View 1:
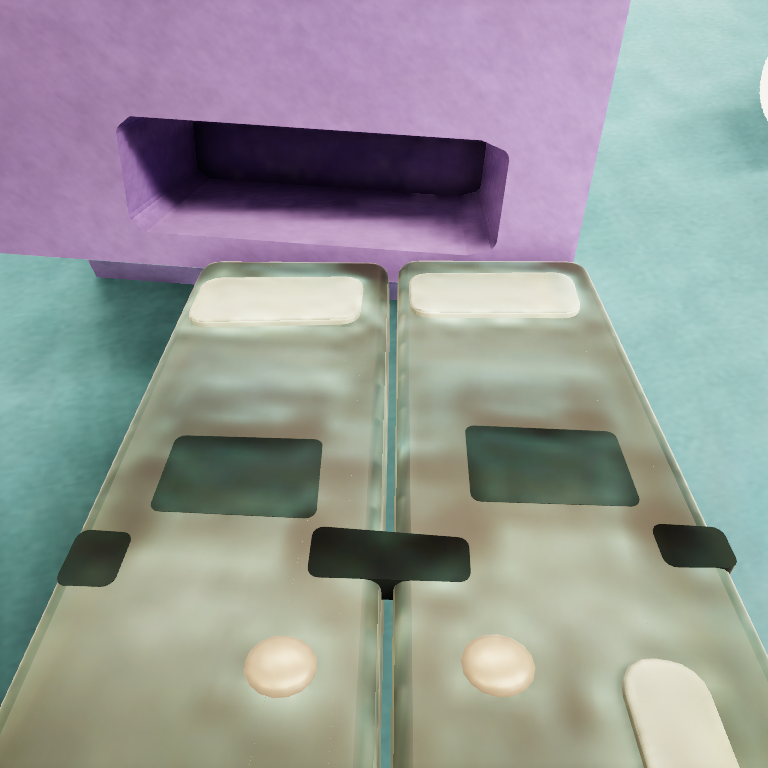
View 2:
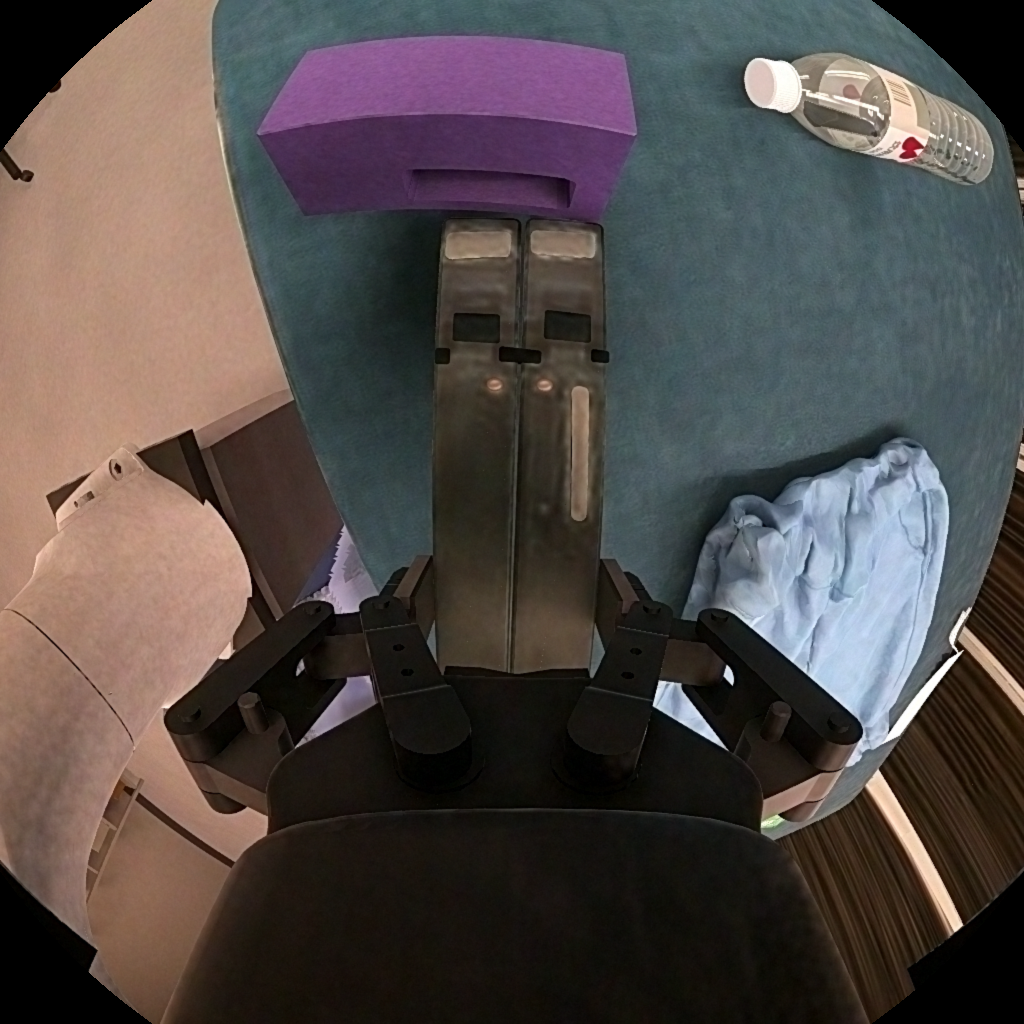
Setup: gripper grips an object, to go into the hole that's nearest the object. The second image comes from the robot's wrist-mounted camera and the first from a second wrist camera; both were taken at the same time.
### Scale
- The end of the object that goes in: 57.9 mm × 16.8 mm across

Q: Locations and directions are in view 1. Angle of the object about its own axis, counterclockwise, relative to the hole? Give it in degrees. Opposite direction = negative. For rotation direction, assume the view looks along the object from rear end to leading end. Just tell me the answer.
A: 4
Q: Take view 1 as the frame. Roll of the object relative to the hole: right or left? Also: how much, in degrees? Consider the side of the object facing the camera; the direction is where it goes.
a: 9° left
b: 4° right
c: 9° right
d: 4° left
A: d
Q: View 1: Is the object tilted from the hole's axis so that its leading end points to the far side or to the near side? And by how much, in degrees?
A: near side, 7°
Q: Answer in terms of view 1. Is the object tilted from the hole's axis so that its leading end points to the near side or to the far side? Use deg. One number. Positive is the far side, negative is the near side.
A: -7
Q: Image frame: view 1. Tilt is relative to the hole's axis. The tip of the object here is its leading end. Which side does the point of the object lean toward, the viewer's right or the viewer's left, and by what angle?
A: The viewer's left, 4°
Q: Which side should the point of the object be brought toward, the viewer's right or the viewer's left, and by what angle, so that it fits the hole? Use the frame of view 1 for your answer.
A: The viewer's right, 4°
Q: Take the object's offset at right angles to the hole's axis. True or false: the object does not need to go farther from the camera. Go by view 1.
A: True
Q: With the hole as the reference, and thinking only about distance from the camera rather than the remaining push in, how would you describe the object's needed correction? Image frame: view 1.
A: Closer to the camera
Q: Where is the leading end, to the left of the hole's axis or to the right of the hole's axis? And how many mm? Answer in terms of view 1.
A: right, 16.9 mm
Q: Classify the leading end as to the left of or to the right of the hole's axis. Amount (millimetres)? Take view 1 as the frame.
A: right, 16.9 mm
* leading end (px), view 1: (392, 299)
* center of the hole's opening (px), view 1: (311, 189)
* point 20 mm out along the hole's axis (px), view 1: (287, 229)
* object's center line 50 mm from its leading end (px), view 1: (387, 571)
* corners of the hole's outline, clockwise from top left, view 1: (113, 115), (512, 142), (494, 257), (131, 231)
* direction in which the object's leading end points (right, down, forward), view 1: [0.02, -0.64, 0.77]
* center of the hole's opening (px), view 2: (488, 187)
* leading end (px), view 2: (523, 225)
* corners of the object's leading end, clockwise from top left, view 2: (443, 215), (602, 221), (595, 239), (449, 234)
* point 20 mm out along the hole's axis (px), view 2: (482, 229)
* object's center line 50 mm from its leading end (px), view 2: (519, 350)
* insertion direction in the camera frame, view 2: [0.07, -1.00, -0.01]
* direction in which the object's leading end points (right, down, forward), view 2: [0.03, -0.99, -0.15]
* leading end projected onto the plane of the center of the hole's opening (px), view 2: (523, 215)
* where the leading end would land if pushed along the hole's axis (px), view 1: (394, 286)
